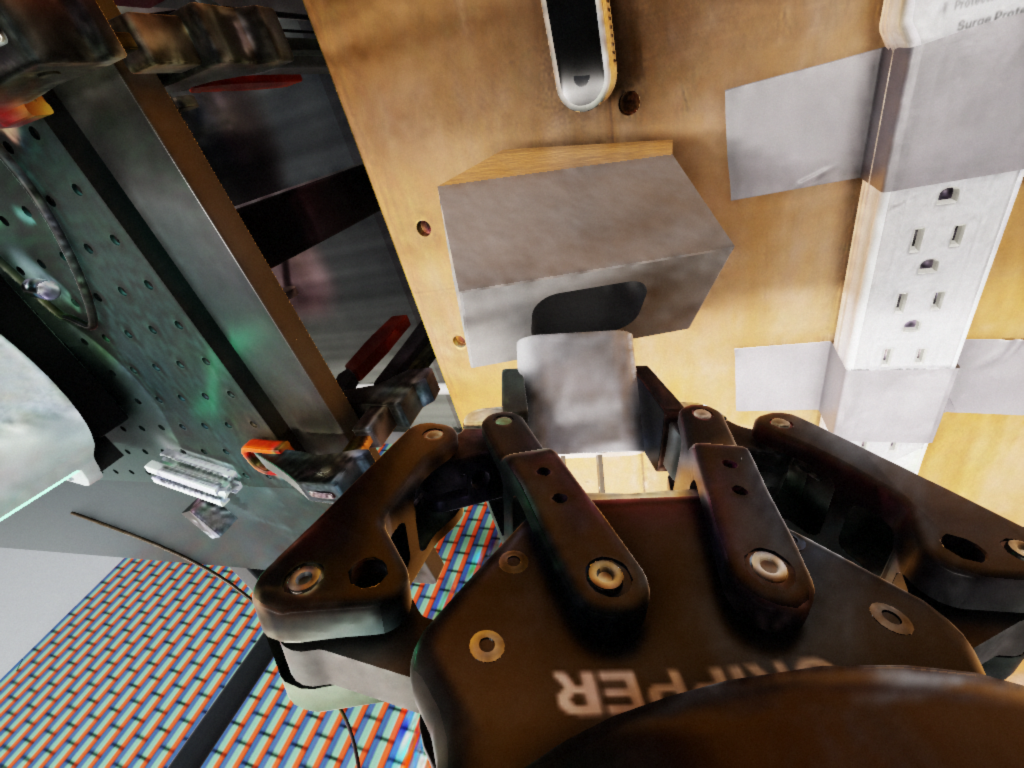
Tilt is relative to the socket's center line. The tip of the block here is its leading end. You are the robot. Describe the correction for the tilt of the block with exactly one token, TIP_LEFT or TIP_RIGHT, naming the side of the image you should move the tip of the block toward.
TIP_LEFT
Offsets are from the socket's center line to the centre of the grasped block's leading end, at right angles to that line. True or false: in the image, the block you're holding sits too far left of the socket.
True
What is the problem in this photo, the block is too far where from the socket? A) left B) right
A
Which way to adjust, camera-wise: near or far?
Near.
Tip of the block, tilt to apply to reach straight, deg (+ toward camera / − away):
-13.7°
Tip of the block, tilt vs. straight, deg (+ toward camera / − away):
13.7°
